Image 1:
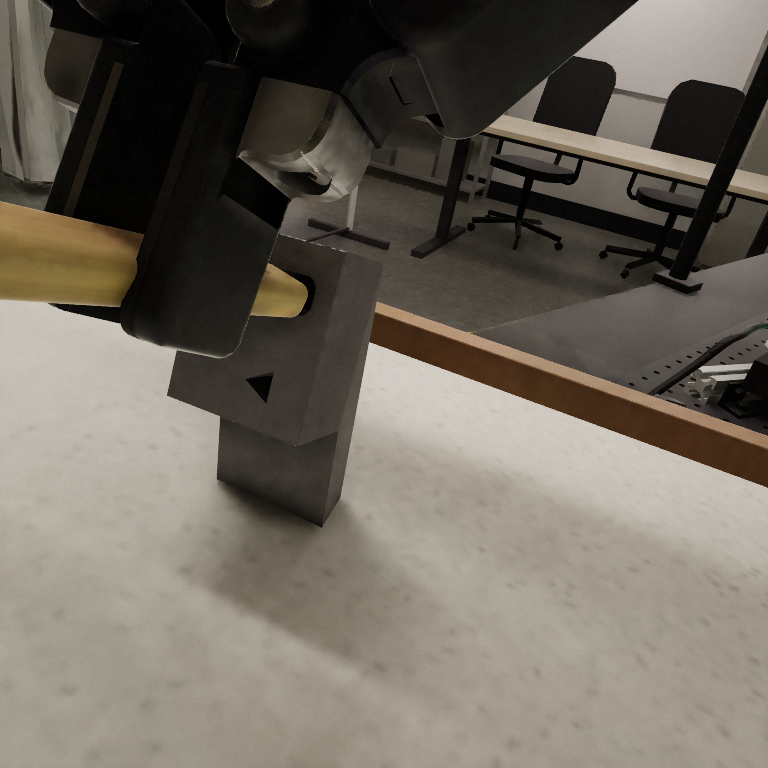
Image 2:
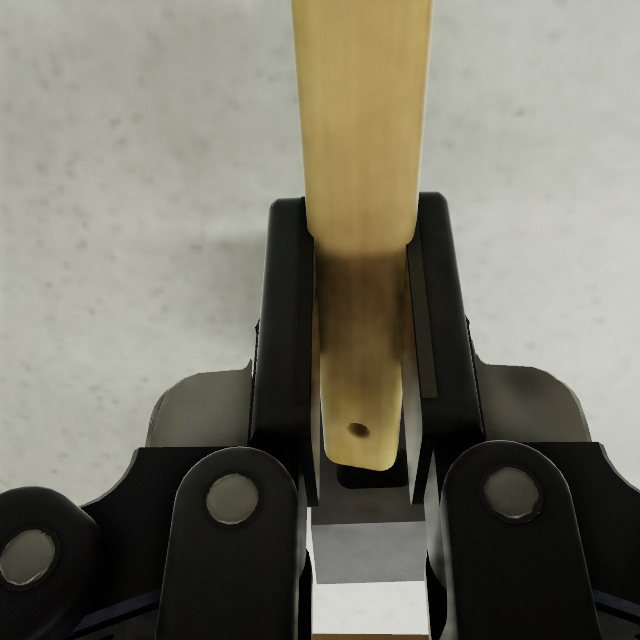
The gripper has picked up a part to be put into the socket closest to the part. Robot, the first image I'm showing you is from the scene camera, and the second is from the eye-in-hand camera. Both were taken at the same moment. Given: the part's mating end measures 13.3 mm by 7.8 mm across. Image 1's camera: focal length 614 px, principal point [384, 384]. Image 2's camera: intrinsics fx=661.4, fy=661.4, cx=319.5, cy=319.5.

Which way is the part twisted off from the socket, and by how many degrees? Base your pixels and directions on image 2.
Clockwise, 14°
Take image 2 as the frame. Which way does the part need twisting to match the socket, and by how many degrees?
Counterclockwise, 14°
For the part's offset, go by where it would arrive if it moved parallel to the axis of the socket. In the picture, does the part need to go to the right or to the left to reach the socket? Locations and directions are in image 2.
It needs to go to the right.
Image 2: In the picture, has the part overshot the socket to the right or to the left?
It has overshot to the left.
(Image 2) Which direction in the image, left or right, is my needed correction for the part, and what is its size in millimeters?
Right, 2 mm
